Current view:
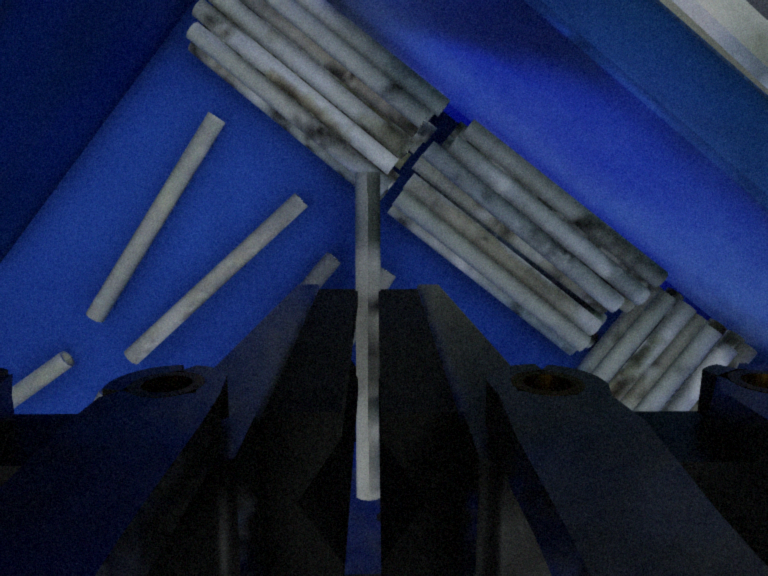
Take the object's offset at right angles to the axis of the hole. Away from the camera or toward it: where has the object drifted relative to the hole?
Toward it
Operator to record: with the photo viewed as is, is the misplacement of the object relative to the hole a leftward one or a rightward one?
Leftward
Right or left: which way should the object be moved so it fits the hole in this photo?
right
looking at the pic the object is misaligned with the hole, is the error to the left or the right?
to the left
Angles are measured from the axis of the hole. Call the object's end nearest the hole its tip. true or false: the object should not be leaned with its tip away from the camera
false
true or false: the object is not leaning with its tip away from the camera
true
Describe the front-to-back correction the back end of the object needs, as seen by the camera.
Leaning toward the camera
